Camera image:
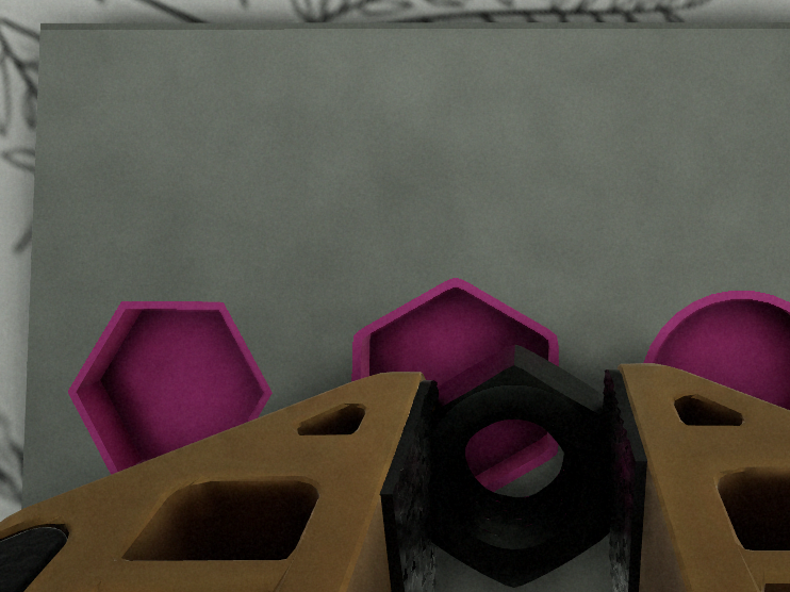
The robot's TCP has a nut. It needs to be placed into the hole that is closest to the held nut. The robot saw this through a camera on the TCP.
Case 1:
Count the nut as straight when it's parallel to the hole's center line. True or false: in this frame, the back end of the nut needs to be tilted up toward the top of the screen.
True
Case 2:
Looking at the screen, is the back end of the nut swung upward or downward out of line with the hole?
downward
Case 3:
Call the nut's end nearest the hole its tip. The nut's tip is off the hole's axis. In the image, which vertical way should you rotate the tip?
Down
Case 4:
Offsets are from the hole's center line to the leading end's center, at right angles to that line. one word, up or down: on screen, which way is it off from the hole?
down
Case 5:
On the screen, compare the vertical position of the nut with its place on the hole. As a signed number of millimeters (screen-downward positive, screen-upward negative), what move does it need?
-2.5 mm
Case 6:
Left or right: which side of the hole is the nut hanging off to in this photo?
right
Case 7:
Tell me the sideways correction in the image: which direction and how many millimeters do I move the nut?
Left, 6.7 mm
